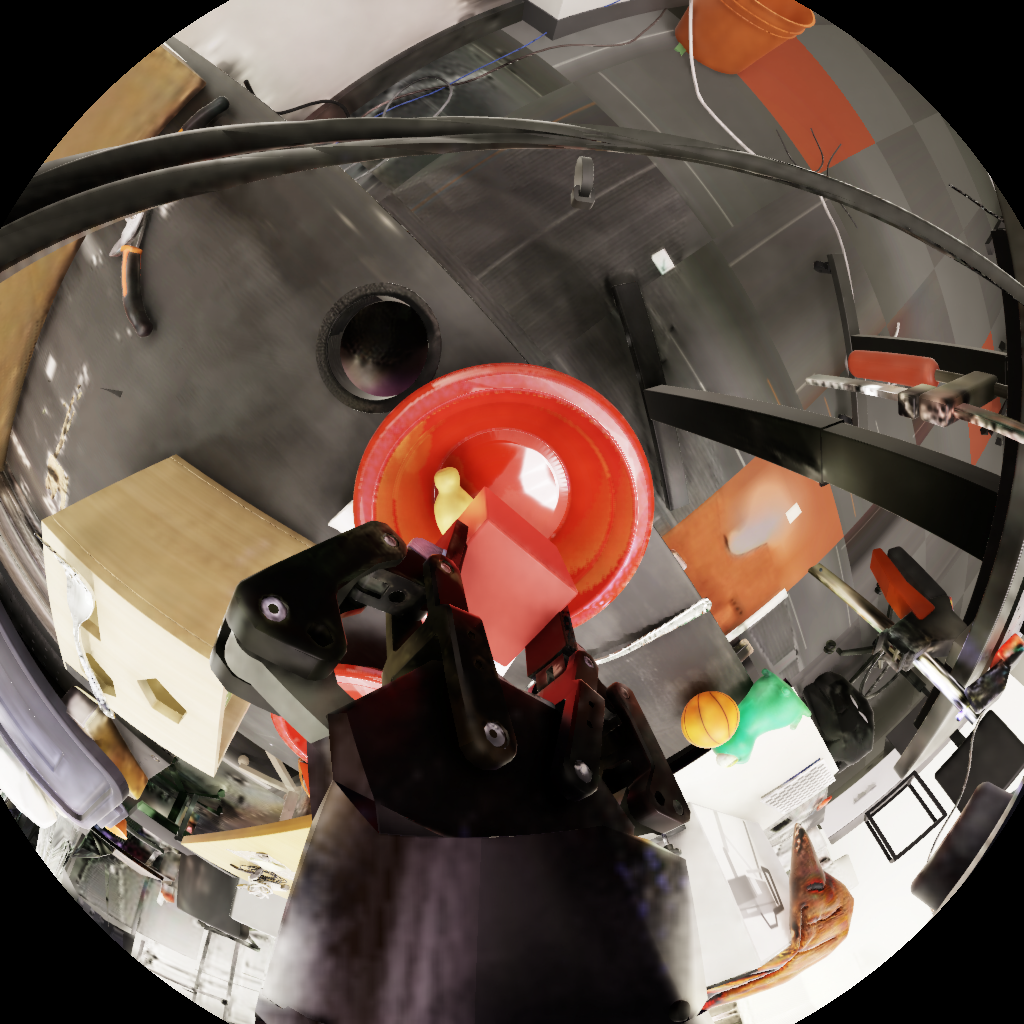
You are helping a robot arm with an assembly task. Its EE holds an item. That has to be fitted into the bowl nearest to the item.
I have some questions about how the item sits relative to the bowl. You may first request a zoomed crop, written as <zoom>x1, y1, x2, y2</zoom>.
<zoom>280, 290, 770, 780</zoom>
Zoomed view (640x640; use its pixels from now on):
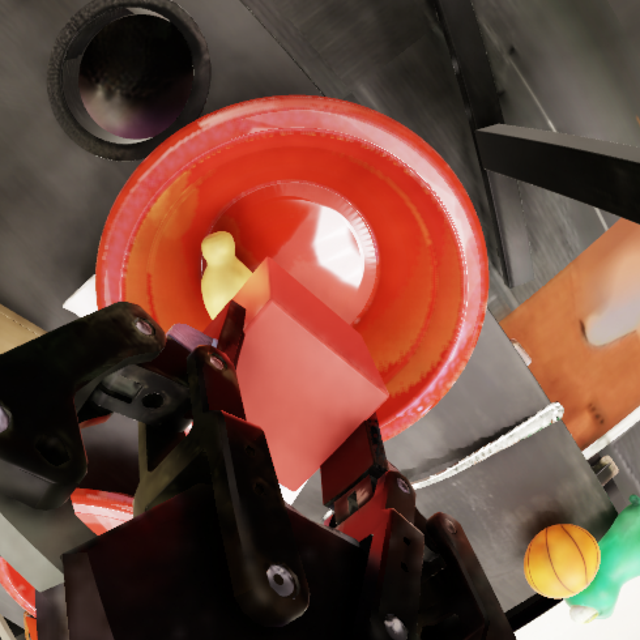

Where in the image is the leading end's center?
(277, 342)

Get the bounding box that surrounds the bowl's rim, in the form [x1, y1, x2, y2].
[124, 134, 459, 448]

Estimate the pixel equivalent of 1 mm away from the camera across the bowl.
2.1

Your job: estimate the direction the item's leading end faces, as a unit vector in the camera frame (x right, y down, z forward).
[-0.07, -0.32, 0.95]

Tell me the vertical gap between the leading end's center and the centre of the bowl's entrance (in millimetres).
26.3 mm

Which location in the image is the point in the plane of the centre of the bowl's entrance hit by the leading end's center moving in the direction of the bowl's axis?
(275, 314)

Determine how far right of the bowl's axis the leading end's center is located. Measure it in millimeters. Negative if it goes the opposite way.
-8.5

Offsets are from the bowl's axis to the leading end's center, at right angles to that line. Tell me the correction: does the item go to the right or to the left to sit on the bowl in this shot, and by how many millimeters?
To the right, 8.5 millimeters

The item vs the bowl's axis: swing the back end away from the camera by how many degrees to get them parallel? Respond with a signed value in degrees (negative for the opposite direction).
3

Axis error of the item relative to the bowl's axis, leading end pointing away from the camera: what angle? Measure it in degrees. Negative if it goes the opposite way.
3
